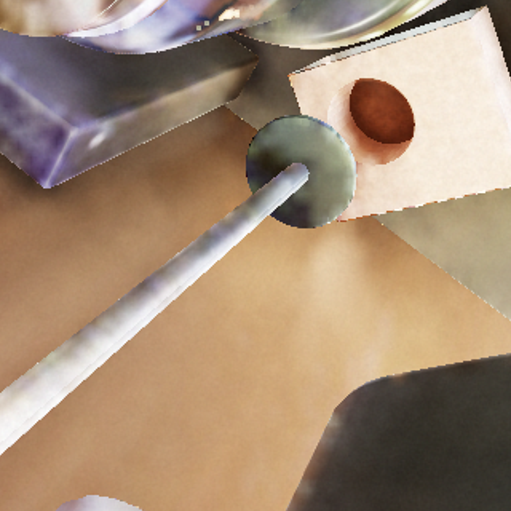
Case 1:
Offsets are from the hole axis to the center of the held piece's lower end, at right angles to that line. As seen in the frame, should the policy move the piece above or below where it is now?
Below
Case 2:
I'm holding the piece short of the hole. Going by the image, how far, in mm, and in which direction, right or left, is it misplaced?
3.6 mm, right
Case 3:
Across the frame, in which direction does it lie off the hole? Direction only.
right
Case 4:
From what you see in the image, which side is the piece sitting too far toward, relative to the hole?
The right
